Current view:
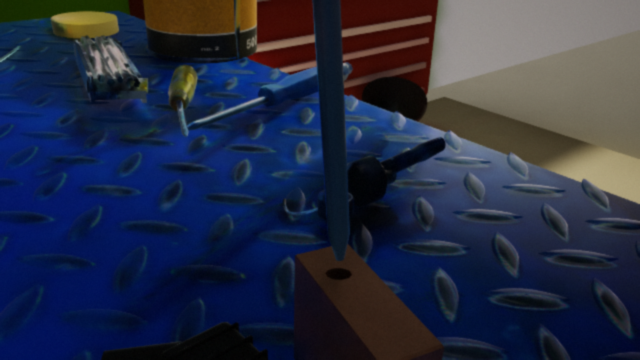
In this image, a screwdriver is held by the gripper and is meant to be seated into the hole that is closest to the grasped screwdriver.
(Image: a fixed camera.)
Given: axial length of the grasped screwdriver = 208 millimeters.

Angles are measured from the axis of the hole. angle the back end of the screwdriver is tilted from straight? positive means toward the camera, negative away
+4°
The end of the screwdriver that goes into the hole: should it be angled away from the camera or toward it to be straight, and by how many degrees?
Toward the camera, 4°
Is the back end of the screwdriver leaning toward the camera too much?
Yes
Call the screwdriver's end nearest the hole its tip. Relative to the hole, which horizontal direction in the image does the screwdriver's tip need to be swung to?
Left
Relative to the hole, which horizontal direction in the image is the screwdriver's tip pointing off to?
Right
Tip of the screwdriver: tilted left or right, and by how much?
Right by 6°
